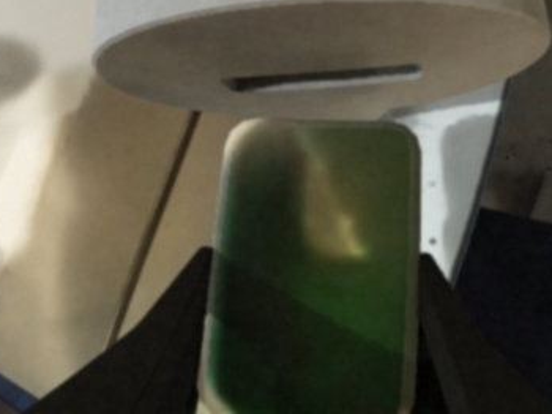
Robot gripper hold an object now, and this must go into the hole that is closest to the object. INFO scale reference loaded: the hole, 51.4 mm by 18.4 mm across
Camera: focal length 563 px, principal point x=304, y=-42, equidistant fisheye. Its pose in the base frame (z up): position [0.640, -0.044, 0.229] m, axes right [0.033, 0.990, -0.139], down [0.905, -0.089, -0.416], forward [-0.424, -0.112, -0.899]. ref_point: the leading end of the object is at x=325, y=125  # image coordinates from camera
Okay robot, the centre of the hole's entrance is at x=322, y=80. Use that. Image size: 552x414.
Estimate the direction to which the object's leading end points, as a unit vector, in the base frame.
[-0.98, 0.08, -0.17]
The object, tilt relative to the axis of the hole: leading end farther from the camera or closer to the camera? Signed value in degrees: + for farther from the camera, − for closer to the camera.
9
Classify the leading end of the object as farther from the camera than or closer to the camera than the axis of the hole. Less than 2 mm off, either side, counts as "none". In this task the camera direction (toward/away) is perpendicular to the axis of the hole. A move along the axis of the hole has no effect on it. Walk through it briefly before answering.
Leading end at x=325, y=125, hole at x=322, y=80
Gap along the axis ≈ 11.7 mm
Pushed straight in, it lands at x=322, y=80
Its miss has a component of 0.2 px farther from the camera
Scale that way ≈ 0.85 px/mm
Offset = 0.2 / 0.85 = 0.2 mm
Final answer: none
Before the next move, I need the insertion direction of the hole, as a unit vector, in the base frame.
[-1.00, -0.01, 0.00]
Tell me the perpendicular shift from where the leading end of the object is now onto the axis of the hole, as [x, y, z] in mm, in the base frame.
[0.0, -0.1, 0.2]
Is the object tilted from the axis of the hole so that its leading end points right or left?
Right
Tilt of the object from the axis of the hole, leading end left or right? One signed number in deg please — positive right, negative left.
6
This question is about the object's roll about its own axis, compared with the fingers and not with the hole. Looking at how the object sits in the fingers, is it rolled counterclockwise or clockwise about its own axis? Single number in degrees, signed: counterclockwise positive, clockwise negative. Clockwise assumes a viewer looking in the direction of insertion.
7
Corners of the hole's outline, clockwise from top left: x=215, y=78, x=424, y=62, x=420, y=79, x=234, y=93
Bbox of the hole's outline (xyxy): [215, 62, 424, 93]
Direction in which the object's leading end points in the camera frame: [0.07, -0.83, 0.56]
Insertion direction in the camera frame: [-0.04, -0.90, 0.43]
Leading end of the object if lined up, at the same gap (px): x=324, y=125
